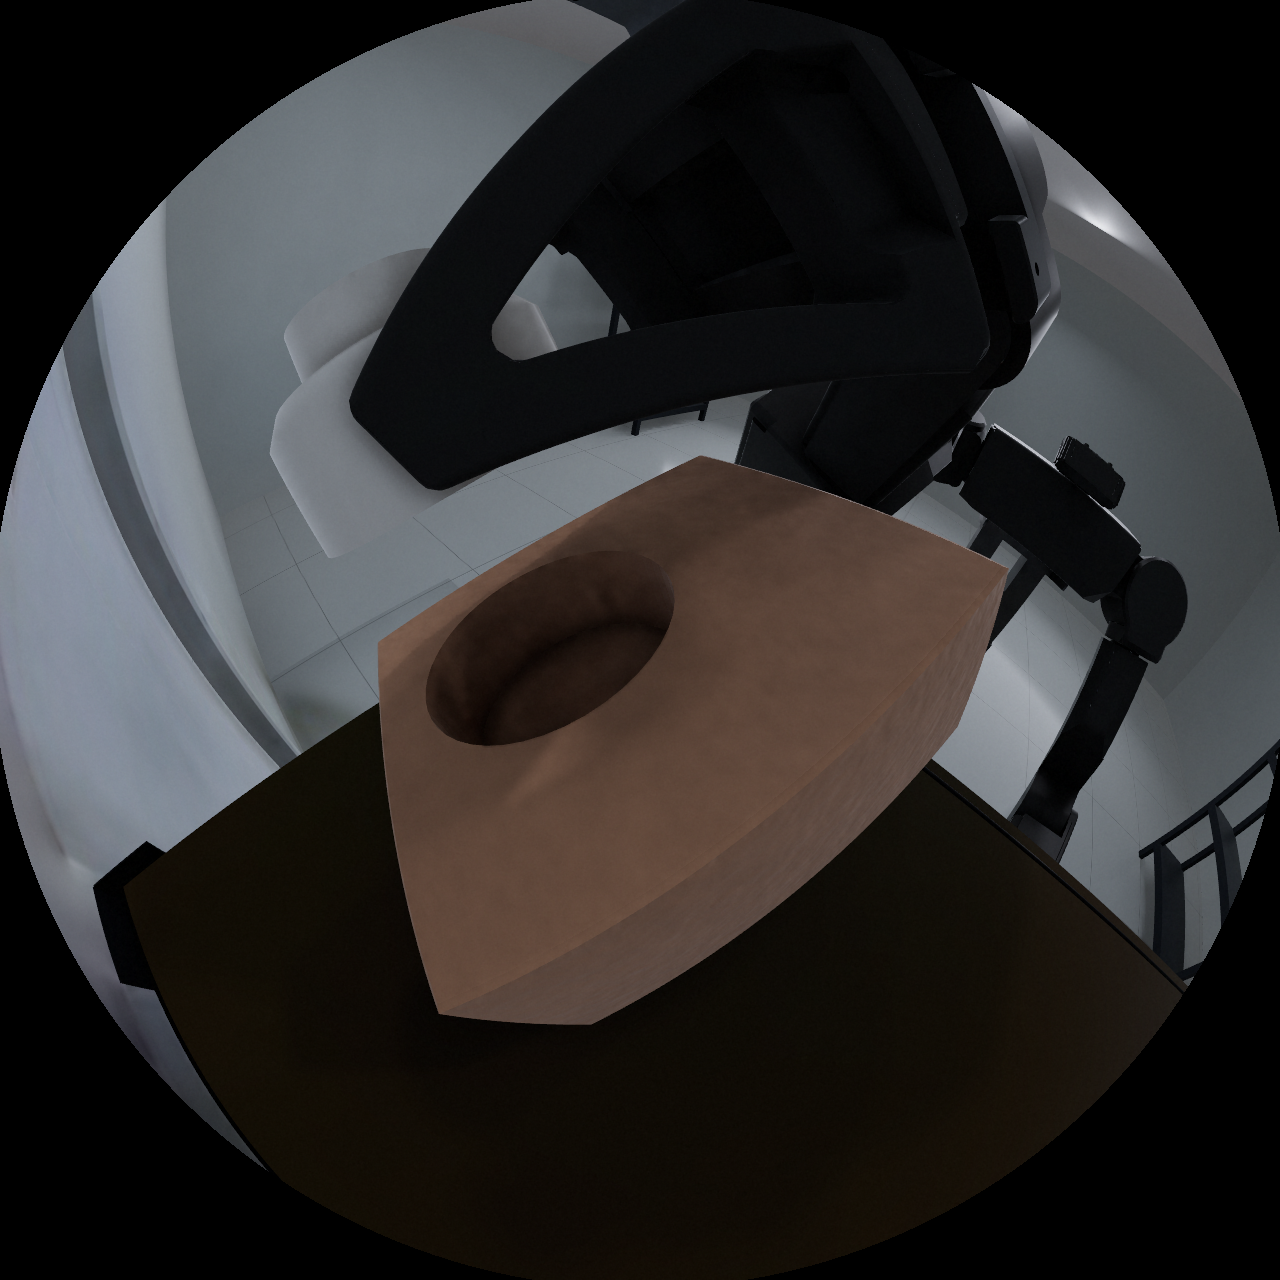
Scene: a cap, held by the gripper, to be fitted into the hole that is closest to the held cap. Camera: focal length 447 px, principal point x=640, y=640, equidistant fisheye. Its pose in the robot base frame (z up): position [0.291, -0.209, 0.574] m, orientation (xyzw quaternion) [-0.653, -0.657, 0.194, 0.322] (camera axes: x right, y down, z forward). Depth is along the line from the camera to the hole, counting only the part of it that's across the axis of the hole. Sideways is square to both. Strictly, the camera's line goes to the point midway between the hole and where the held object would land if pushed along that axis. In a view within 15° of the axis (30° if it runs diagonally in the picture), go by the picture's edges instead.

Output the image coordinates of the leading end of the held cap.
x=450, y=471

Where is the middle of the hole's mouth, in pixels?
x=540, y=631

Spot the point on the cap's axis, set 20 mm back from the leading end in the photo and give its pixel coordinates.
x=396, y=364

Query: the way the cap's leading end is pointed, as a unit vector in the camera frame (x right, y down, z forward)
[0.32, 0.73, 0.60]

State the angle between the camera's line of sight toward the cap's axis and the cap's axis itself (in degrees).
83°

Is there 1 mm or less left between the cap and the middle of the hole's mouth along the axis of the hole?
No

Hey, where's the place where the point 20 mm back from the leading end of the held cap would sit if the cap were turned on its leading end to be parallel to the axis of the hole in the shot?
x=397, y=363

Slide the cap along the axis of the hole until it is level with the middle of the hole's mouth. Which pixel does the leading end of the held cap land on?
x=528, y=611

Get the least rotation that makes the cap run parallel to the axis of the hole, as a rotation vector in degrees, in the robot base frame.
[-2, 2, 1]

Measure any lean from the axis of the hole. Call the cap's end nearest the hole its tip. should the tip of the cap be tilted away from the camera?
yes

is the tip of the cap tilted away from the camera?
no

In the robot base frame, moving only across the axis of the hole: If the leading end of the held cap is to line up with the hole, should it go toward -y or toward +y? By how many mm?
+y, 3.1 mm

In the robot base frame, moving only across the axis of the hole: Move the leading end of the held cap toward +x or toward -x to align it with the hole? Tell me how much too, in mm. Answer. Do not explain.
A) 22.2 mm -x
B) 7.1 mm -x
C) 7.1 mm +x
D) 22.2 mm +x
C

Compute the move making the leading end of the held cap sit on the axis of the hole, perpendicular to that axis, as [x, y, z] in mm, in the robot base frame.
[7.1, 3.1, 2.3]

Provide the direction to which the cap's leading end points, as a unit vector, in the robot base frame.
[0.15, 0.47, -0.87]

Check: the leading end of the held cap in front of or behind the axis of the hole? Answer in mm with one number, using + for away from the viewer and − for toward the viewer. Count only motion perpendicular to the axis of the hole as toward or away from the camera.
8.1

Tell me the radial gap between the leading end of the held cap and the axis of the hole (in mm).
8.1 mm
